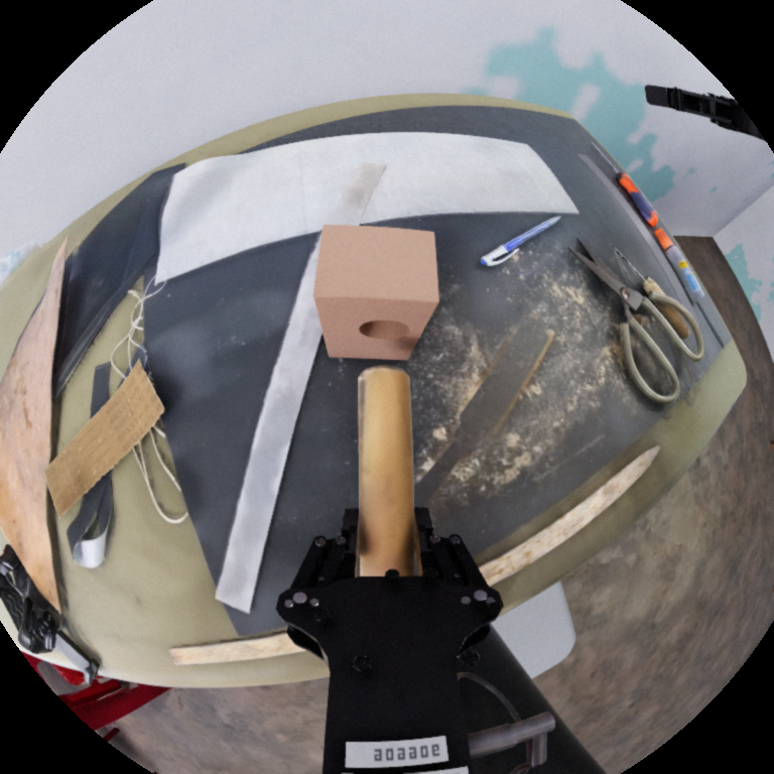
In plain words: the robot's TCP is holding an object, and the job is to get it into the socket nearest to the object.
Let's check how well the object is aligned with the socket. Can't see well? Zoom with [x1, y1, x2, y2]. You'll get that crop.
[230, 260, 550, 580]
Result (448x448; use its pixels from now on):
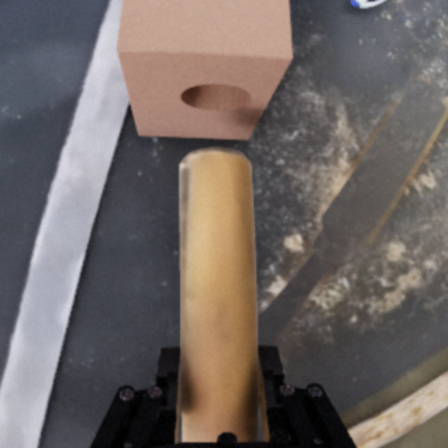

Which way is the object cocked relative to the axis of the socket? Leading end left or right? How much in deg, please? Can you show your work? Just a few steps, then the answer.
Leading end at (215, 157)
50 mm back along its center line: (216, 270)
If it were straight, that would be at (213, 271)
The difference has a component of 3.1 px right
At about 2.38 px/mm, that's 3.1 / 2.38 = 1.3 mm
Its rear end leans asin(1.3 / 50) = 1° that way, so its leading end points left
Answer: Left, 1 deg

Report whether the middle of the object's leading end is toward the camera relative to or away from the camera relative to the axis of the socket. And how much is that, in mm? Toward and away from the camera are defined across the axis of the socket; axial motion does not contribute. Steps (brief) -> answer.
Leading end at (215, 157), socket at (216, 98)
Gap along the axis ≈ 28.7 mm
Pushed straight in, it lands at (216, 98)
Its miss has a component of 0.1 px toward the camera
Scale that way ≈ 0.83 px/mm
Offset = 0.1 / 0.83 = 0.1 mm
Answer: Toward, 0.1 mm

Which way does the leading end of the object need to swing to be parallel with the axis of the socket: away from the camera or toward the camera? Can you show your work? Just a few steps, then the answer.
If it were straight, the object would be seen about 75° from end-on
It's seen about 68° from end-on
Its rear end leans 75 - 68 = 7° toward the camera, so its leading end points away from the camera
Answer: Toward

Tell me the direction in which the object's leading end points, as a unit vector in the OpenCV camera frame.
[-0.01, -0.94, 0.34]
